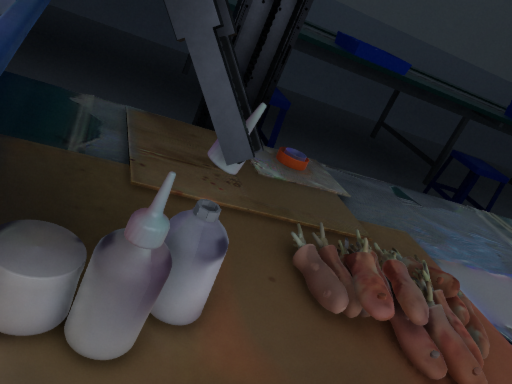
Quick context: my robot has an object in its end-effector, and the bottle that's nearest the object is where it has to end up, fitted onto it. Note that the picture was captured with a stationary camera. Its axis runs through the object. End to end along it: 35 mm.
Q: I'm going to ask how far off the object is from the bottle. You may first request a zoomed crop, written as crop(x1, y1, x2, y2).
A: crop(150, 90, 330, 270)
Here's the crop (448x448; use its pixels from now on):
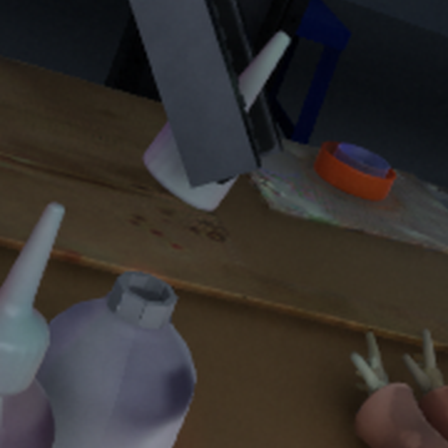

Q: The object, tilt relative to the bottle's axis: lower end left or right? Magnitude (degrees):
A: Left, 13°

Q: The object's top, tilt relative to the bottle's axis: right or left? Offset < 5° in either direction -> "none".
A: Right

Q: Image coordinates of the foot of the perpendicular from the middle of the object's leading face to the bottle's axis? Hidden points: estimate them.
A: [192, 181]

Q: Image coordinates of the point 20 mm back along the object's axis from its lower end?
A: [238, 100]

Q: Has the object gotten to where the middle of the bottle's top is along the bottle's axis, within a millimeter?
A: No

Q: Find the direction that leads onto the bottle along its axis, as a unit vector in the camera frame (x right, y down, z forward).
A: [-0.38, 0.84, 0.39]

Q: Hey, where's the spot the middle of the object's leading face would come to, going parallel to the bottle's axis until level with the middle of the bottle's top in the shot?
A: [133, 292]

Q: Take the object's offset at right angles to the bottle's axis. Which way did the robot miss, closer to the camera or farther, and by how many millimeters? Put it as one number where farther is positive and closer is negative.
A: -4.2 mm

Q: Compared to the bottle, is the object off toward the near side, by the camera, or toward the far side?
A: Toward the near side, 4.2 mm.

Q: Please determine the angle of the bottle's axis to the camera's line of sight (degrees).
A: 63°

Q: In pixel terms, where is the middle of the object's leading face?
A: [177, 183]

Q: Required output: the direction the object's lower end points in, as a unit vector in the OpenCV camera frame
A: [-0.57, 0.72, 0.39]

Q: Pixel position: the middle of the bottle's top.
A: [147, 288]

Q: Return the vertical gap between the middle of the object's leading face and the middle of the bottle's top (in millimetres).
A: 24.5 mm
